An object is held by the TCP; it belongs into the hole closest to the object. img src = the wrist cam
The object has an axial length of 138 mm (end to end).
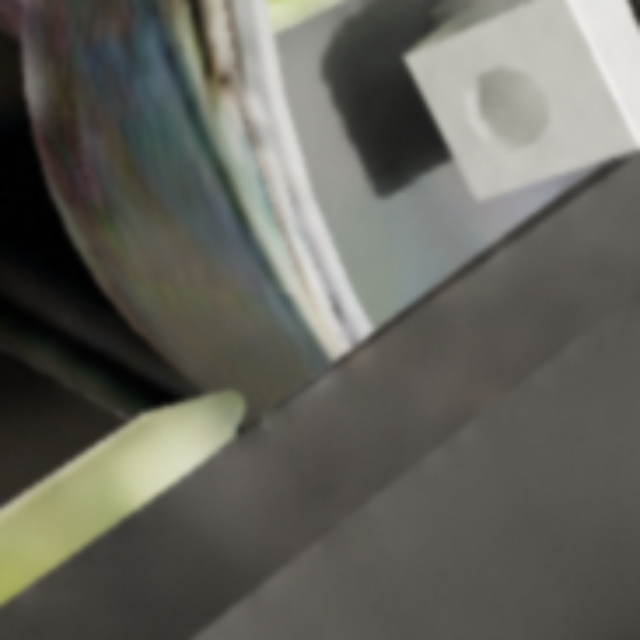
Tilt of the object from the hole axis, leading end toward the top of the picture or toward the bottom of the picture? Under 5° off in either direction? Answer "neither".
neither
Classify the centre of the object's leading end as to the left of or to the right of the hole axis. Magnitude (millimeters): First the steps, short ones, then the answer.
Leading end at x=234, y=401, hole at x=506, y=109
Gap along the axis ≈ 117.8 mm
Pushed straight in, it lands at x=525, y=114
Its miss has a component of 20.1 px to the right
Scale that way ≈ 4.76 px/mm
Offset = 20.1 / 4.76 = 4.2 mm
So: 4.2 mm right
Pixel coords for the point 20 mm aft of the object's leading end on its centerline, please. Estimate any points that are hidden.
x=147, y=478
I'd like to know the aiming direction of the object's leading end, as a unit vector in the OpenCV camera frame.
[0.62, -0.40, 0.68]
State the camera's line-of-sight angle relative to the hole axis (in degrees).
29
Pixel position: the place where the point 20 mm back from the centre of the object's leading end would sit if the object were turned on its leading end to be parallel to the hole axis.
x=155, y=479
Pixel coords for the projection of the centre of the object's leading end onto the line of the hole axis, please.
x=209, y=390
